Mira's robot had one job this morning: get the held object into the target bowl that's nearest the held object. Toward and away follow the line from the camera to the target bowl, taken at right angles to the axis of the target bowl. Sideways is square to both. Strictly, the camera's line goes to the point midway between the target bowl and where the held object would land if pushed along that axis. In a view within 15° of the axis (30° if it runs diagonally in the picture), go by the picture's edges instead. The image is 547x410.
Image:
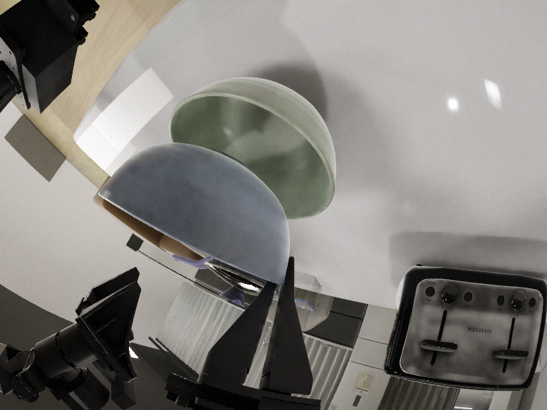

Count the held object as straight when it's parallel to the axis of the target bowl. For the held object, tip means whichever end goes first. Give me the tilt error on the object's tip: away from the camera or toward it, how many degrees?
Toward the camera, 8°
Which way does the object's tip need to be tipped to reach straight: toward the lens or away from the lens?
Away from the lens, by 8°.
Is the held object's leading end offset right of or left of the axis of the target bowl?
left
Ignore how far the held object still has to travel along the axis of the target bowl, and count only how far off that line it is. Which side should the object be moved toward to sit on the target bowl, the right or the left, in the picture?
right
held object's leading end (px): x=225, y=169
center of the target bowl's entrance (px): x=244, y=170
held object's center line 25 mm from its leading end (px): x=209, y=199
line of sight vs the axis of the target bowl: 60 degrees
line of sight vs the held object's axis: 70 degrees
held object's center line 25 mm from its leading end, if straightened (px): x=208, y=197
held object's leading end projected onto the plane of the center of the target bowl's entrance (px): x=229, y=162
